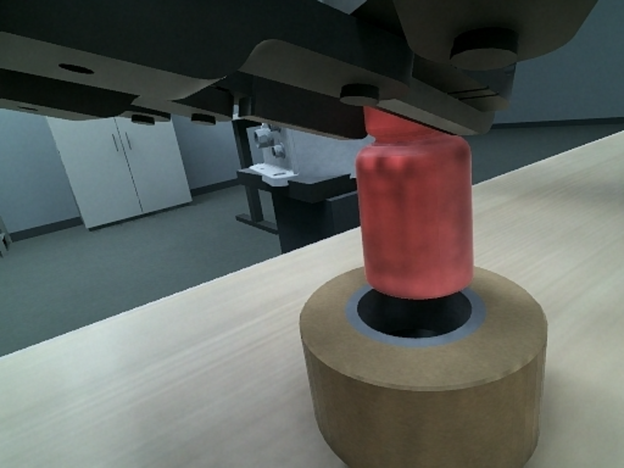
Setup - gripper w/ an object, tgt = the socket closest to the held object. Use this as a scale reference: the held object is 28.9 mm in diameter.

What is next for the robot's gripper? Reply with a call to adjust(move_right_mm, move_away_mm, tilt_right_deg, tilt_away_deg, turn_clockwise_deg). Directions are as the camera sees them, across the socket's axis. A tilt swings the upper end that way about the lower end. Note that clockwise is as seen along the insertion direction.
adjust(-1.9, -3.0, 0, 0, 0)
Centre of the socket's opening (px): x=412, y=305
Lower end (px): x=417, y=274
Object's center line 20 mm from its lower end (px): x=413, y=205
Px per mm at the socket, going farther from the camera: 1.9
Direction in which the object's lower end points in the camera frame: [0.14, 0.94, 0.31]
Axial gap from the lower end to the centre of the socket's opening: 7.9 mm
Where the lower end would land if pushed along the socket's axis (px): x=418, y=299
